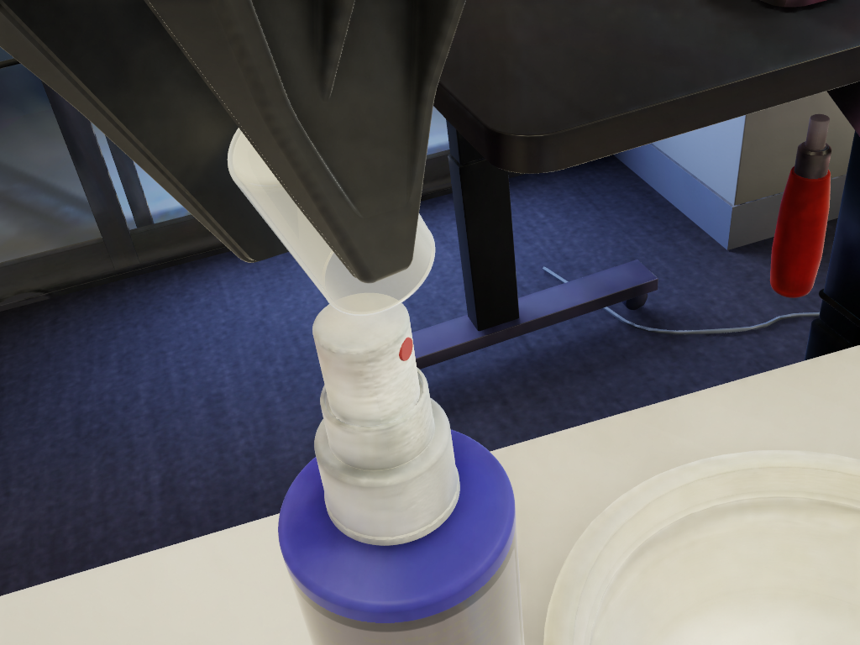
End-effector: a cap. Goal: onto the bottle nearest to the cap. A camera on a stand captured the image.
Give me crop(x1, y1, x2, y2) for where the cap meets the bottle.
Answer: crop(300, 200, 510, 410)
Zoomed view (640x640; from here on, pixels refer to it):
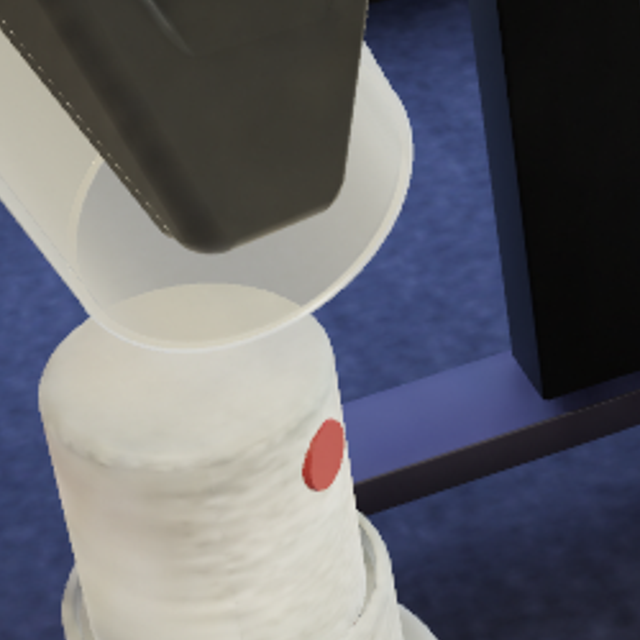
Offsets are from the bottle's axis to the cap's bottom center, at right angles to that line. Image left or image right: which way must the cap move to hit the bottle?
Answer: Image left
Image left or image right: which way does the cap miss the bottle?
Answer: Image right
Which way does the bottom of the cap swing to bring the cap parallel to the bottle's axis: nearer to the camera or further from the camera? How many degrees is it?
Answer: Nearer, 14 degrees
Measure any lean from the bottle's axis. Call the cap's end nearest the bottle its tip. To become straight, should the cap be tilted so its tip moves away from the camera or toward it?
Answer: It should be tilted so its tip moves toward the camera.
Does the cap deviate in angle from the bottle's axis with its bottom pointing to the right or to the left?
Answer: Right
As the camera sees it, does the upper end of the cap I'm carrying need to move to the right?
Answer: Yes
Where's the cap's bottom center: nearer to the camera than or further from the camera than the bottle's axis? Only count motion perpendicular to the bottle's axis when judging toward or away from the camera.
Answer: Further
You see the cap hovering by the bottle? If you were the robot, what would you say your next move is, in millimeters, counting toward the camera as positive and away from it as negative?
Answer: +7 mm
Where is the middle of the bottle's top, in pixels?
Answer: (184, 363)
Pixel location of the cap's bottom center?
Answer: (236, 196)
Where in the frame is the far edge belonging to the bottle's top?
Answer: (170, 279)
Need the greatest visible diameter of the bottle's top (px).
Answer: 298 px
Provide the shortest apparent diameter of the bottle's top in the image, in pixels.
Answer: 177 px
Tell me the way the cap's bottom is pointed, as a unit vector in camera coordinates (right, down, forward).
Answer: [0.36, 0.54, 0.77]
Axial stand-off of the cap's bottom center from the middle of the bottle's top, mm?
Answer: 6 mm
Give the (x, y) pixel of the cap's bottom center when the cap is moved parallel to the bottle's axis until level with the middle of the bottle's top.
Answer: (251, 281)
